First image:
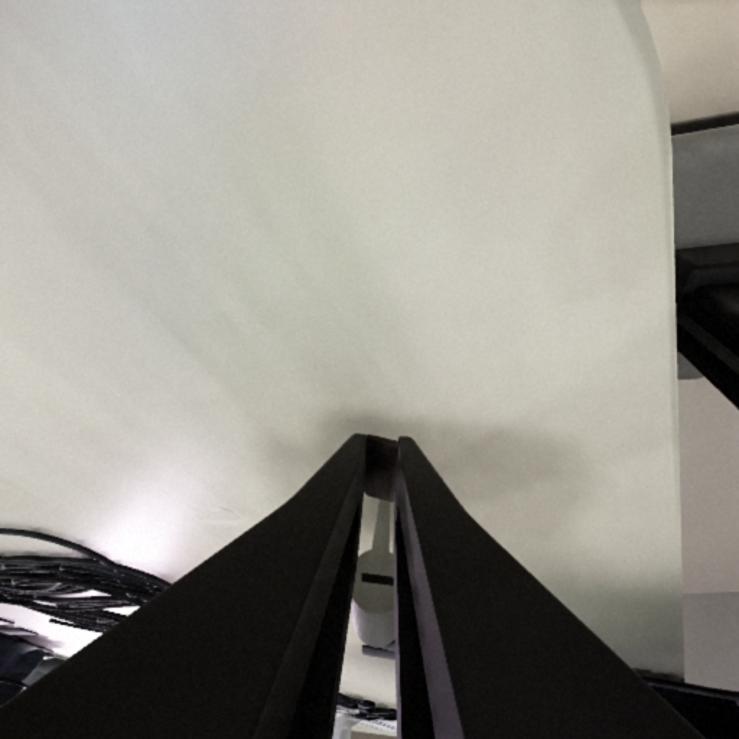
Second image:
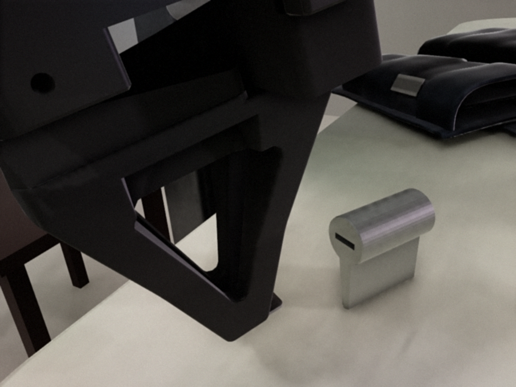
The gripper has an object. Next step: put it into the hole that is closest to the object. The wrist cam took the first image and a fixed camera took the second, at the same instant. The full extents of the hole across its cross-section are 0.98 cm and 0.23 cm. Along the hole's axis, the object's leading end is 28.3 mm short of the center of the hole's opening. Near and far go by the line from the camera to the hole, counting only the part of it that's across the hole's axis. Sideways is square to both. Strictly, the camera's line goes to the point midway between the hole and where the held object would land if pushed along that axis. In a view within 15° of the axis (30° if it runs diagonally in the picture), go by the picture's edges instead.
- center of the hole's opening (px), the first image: (377, 579)
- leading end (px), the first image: (380, 497)
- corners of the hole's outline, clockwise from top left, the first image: (361, 572), (394, 577), (394, 585), (360, 581)
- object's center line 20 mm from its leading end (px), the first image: (381, 439)
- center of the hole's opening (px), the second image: (344, 241)
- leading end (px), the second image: (276, 295)
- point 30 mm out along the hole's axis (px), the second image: (269, 273)
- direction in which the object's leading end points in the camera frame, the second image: [0.84, -0.40, 0.37]
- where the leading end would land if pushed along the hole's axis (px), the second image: (345, 264)
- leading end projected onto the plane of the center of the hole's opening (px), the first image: (379, 546)

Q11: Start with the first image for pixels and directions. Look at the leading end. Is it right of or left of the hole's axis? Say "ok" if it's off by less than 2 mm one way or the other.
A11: ok

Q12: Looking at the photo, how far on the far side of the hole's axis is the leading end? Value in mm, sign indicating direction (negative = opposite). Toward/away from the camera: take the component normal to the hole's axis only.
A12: +9.3

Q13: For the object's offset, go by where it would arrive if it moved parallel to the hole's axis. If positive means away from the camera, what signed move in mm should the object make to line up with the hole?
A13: -9.3 mm

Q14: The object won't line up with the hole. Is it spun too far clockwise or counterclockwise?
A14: It's spun 12.6° too far clockwise.

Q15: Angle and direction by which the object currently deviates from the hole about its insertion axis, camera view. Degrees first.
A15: 12.6° clockwise

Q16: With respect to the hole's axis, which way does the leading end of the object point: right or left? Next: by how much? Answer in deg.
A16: left, 0.2°

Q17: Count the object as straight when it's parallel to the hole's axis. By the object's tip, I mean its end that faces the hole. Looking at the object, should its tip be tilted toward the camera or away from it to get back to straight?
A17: away

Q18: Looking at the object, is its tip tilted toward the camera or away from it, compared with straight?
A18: toward

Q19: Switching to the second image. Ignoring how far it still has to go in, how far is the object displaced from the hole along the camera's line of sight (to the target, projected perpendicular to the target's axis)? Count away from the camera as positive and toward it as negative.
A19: +5.8 mm

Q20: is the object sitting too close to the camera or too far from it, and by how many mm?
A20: too far from the camera, 5.8 mm
